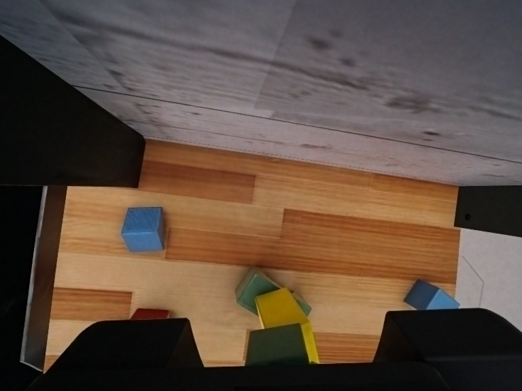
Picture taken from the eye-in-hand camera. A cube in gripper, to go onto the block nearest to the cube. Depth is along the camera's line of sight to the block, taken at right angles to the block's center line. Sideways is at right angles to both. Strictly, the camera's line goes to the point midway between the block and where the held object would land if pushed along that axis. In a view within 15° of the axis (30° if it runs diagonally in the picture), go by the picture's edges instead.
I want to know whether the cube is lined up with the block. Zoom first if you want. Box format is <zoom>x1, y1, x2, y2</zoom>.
<zoom>200, 231, 360, 391</zoom>
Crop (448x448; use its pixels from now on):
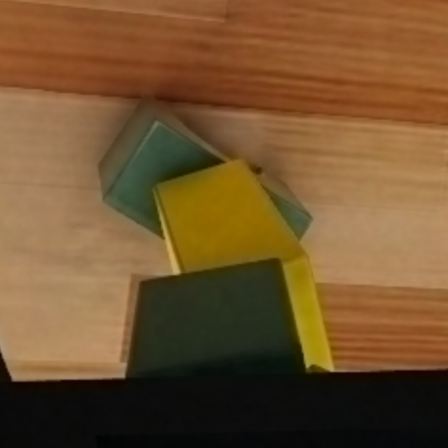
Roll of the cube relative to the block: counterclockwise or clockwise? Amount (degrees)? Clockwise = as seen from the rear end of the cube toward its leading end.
Clockwise, 3°
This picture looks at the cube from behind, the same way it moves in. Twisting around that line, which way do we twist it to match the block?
Counterclockwise.
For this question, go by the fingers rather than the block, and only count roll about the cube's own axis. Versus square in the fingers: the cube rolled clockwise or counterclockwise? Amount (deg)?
Counterclockwise, 8°
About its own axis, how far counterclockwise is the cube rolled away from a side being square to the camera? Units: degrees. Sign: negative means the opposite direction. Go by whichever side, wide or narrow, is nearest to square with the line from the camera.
7
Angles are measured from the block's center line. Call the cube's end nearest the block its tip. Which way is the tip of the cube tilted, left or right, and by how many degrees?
Right, 10 degrees
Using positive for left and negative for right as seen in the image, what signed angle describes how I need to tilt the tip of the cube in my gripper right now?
10°
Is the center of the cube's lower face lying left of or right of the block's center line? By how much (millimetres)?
Left, 8.2 mm
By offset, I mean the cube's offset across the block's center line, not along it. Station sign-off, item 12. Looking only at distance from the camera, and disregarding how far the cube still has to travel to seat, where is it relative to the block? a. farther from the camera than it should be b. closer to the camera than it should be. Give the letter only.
b
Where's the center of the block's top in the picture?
[263, 334]
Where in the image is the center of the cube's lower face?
[221, 336]
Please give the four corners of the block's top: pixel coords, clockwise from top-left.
[187, 294], [309, 254], [336, 373], [216, 415]
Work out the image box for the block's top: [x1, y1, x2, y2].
[187, 254, 336, 415]
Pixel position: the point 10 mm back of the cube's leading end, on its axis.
[224, 369]
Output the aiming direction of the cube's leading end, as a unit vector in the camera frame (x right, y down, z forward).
[0.03, -0.02, 1.00]
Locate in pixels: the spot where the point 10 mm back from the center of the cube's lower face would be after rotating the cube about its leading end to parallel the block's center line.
[233, 369]
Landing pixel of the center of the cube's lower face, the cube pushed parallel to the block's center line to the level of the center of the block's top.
[207, 297]
